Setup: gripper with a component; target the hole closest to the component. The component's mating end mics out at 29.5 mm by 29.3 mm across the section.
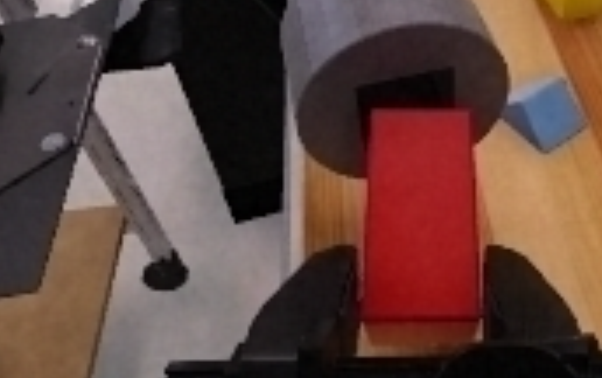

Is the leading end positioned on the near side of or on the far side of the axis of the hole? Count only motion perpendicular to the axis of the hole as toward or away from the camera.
Far side

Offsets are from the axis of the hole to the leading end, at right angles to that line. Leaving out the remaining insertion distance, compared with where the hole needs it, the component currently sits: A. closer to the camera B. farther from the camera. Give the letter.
B
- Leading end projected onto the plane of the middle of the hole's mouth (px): [416, 117]
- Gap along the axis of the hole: 6.9 mm
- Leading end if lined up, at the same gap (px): [413, 127]
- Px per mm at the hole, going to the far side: 2.2

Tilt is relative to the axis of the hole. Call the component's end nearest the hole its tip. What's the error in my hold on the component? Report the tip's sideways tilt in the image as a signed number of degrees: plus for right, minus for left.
17°

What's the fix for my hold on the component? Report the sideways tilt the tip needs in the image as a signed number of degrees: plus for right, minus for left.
-17°
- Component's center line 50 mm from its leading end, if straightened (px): [471, 272]
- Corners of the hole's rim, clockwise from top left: [354, 86], [454, 66], [454, 132], [365, 152]

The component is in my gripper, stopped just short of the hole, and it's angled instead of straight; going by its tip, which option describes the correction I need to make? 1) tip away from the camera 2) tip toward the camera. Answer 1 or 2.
1

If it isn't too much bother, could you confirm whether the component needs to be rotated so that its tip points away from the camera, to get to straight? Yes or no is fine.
Yes

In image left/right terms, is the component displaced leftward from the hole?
No

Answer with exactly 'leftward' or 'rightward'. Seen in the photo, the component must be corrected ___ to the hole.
leftward
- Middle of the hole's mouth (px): [408, 111]

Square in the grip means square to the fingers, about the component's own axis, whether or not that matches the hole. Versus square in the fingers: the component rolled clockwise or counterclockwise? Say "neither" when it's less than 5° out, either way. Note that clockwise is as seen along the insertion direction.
neither
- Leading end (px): [422, 132]
